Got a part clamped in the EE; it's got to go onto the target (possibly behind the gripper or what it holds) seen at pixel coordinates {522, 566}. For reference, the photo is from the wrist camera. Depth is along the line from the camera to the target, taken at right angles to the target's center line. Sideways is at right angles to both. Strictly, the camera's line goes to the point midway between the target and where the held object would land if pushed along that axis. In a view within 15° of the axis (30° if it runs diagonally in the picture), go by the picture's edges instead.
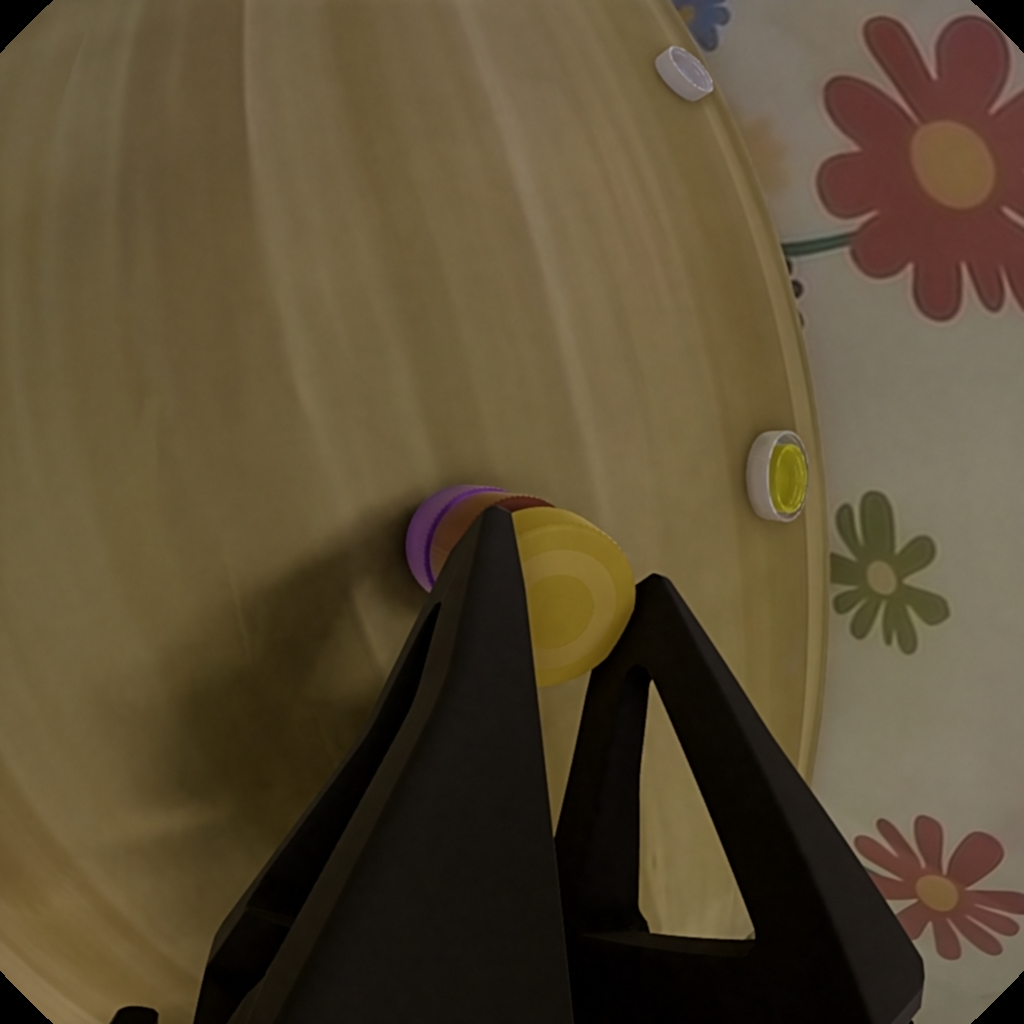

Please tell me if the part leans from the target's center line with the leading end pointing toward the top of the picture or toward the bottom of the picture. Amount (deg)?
14° up
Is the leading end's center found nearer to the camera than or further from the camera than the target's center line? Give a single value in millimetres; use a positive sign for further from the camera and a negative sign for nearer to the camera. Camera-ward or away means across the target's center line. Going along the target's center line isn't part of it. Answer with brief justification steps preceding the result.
Leading end at (536, 587), target at (522, 566)
Gap along the axis ≈ 13.8 mm
Pushed straight on, it lands at (502, 572)
Its miss has a component of 16.5 px nearer to the camera
Scale that way ≈ 4.27 px/mm
Offset = 16.5 / 4.27 = 3.9 mm
Answer: -3.9
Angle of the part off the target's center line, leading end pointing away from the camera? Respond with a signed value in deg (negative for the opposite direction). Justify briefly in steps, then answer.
Leading end at (536, 587)
10 mm back along its center line: (554, 612)
If it were straight, that would be at (568, 601)
The difference has a component of 6.9 px nearer to the camera
At about 5.05 px/mm, that's 6.9 / 5.05 = 1.4 mm
Its rear end leans asin(1.4 / 10) = 8° that way, so its leading end points further from the camera
Answer: 8
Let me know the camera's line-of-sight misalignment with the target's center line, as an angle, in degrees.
31
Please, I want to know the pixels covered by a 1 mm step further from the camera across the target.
4.2
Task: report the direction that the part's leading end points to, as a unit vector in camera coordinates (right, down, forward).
[-0.24, -0.24, 0.94]
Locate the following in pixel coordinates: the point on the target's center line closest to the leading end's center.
(559, 579)
